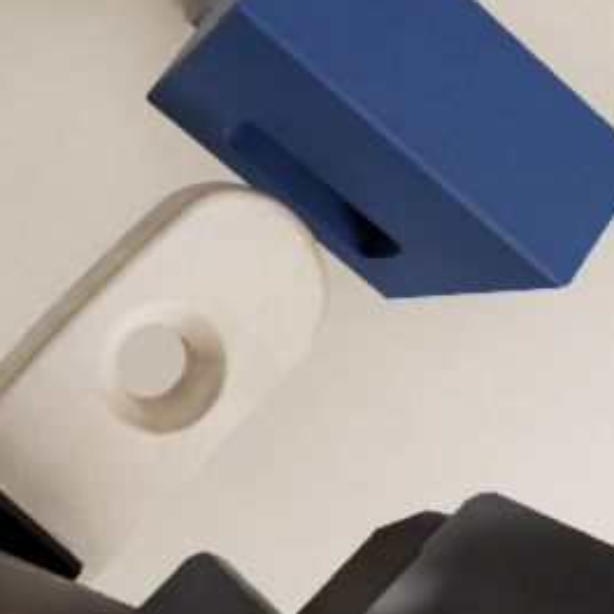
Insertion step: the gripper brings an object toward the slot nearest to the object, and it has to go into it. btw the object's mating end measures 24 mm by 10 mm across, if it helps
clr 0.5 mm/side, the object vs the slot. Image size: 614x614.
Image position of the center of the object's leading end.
(291, 218)

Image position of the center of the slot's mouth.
(310, 193)

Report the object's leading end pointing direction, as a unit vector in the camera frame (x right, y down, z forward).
[0.70, -0.70, 0.11]

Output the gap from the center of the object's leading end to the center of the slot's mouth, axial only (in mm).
4.7

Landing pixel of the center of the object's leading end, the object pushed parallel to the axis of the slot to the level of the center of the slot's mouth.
(314, 187)

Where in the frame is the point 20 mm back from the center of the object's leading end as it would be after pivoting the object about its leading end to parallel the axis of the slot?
(192, 357)

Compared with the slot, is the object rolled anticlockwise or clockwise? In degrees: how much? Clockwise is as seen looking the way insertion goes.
8° clockwise

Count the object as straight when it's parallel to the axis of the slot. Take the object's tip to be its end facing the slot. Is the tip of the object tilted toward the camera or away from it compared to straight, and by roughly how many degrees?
Toward the camera, 2°

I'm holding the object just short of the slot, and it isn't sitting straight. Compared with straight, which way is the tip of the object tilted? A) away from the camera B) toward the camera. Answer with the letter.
B

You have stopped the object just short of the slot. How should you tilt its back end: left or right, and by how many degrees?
Right, 9°
